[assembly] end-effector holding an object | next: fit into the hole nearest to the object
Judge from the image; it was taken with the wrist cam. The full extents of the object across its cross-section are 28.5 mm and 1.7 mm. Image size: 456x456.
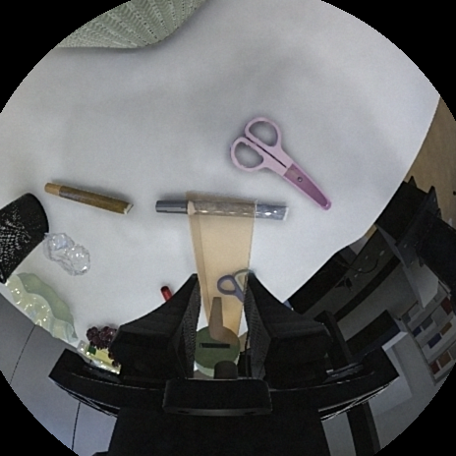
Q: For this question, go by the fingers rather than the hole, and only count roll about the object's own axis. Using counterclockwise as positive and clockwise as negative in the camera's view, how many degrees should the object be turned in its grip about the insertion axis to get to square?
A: +19°
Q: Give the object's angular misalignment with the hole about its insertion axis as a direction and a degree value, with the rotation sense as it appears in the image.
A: clockwise 18 deg
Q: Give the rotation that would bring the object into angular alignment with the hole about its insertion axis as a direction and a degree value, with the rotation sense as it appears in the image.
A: anticlockwise 18 deg
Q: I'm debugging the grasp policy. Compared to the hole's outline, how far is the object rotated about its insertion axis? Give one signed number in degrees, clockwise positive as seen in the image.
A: 18°
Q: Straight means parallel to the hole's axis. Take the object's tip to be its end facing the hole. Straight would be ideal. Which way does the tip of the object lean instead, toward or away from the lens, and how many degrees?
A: Away from the lens, 7°
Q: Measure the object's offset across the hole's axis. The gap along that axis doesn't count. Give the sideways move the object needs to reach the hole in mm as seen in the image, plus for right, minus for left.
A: -9.9 mm
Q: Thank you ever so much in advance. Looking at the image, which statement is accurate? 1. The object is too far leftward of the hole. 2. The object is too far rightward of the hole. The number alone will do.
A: 2
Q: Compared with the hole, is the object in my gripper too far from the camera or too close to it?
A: It's too close to the camera.
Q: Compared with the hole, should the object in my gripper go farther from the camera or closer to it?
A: It should go farther from the camera.
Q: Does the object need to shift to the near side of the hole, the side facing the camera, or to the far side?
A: far
